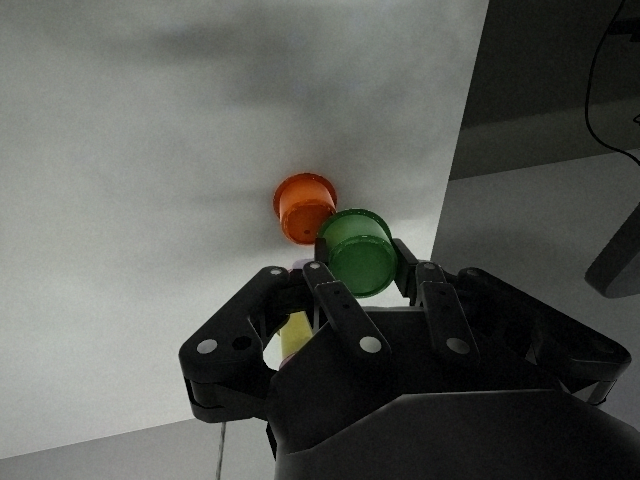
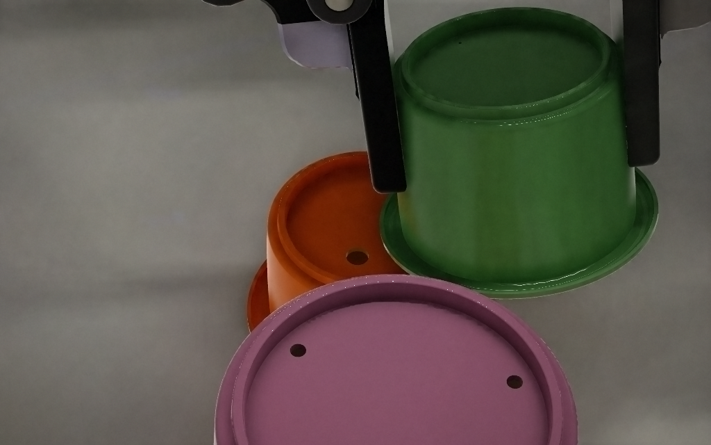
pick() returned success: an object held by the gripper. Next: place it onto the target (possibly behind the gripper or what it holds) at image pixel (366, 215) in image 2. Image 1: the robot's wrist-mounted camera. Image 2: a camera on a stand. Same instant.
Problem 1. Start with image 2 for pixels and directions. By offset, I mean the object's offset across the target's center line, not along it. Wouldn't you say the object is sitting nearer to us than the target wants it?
Yes

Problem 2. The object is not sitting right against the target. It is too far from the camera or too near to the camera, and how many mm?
Too near to the camera, by 7 mm.

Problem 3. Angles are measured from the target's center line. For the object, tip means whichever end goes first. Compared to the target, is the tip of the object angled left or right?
Right.

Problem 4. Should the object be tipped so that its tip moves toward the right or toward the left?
Its tip should move toward the left.

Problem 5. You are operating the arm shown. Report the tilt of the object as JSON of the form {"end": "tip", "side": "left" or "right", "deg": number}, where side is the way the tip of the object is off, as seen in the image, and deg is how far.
{"end": "tip", "side": "right", "deg": 9}

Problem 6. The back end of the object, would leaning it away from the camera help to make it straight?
No

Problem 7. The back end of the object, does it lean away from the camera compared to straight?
Yes

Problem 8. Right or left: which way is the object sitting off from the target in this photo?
right

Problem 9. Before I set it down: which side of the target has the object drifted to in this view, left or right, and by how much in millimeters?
Right, 31 millimeters
